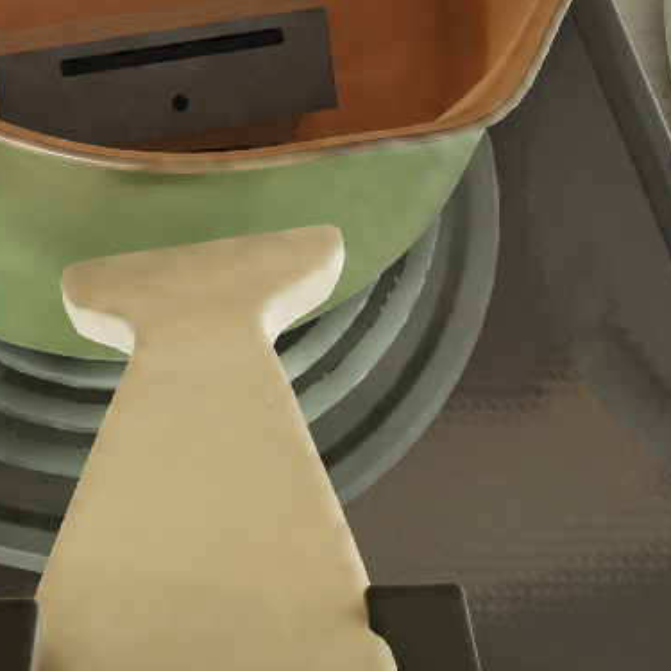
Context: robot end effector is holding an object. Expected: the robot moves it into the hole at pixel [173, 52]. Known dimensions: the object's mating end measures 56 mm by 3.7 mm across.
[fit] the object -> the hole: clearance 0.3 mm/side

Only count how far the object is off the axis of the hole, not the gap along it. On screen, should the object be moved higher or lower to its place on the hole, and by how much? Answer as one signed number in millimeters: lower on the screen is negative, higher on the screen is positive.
+26.5 mm
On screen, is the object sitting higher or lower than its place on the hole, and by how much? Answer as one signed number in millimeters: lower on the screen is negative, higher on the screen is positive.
-26.5 mm
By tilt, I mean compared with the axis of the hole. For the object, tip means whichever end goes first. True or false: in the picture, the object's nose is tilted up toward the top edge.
False
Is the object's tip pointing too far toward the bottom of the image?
Yes
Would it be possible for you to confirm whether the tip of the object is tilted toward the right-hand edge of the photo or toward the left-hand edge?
It is tilted toward the right-hand edge.
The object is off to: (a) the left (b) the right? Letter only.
a
